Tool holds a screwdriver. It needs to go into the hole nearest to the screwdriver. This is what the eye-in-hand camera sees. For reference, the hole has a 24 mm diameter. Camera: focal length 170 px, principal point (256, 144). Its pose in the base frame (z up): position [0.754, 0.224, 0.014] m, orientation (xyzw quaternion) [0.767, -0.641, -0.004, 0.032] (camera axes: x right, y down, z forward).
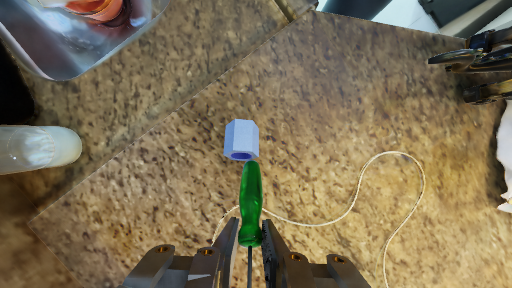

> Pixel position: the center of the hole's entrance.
(241, 156)
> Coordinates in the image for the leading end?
(251, 163)
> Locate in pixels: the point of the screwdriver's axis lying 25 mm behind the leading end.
(251, 181)
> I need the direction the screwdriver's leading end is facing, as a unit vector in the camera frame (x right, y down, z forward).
[-0.01, -0.64, 0.76]
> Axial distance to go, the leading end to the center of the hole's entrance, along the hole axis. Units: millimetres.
7.1 mm
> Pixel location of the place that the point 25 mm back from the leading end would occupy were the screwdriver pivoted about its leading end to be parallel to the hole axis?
(251, 185)
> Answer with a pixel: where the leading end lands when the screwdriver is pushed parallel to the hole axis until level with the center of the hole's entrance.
(251, 157)
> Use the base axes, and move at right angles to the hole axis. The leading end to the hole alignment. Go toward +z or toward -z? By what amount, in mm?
Unclear from this view: probably between 1.0 mm +z and 18.0 mm +z. A closer look or another angle would help.
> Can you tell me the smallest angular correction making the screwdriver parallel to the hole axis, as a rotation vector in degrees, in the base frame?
[4, -27, 0]
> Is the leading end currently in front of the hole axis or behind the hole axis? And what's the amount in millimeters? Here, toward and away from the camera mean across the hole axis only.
Can't tell exactly from this view: probably between 4.0 mm in front and 11.0 mm behind. I'd look again from closer, or from another side.
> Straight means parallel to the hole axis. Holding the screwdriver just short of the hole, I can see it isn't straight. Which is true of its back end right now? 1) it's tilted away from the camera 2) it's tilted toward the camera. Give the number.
2
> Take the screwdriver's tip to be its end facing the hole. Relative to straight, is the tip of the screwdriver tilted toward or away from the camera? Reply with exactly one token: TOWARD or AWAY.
AWAY
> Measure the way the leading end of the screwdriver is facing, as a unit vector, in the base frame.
[0.60, 0.09, -0.80]
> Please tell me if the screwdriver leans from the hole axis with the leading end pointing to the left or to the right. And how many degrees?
right, 0.7°
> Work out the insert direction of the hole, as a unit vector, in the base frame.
[0.89, 0.14, -0.44]
